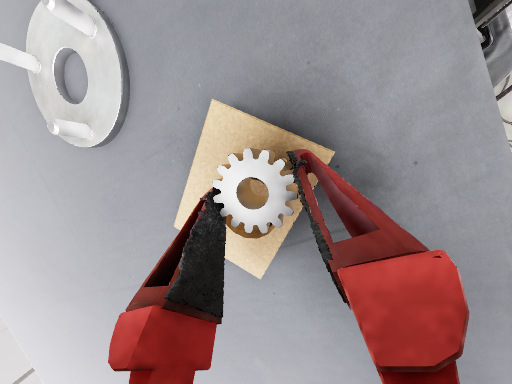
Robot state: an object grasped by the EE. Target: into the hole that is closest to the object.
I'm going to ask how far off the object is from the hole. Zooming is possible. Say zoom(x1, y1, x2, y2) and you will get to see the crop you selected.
zoom(150, 40, 390, 280)
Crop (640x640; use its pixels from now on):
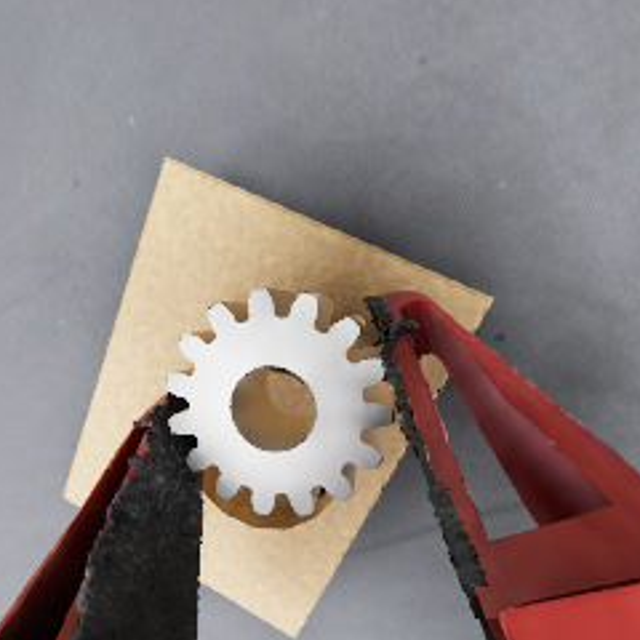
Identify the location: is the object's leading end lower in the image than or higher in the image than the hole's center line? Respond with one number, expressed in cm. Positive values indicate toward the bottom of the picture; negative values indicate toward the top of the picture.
-2.04
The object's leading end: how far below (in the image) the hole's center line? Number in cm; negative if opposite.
-2.04
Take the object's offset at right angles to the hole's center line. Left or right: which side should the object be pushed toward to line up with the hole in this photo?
left
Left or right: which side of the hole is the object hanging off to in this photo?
right
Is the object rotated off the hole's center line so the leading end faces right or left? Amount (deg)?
Left, 2°
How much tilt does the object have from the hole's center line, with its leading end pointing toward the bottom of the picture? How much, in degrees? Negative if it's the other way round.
-2
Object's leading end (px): [298, 384]
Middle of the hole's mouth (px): [262, 452]
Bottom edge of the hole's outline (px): [263, 529]
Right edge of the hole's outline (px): [346, 459]
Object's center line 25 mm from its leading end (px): [272, 409]
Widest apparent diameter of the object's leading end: 178 px
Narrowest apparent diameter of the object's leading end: 171 px
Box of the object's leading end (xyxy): [216, 293, 390, 467]
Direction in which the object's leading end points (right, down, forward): [0.22, -0.23, 0.95]
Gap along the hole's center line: 0.79 cm
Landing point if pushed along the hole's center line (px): [305, 380]
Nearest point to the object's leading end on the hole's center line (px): [252, 462]
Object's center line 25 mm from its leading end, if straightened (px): [267, 404]
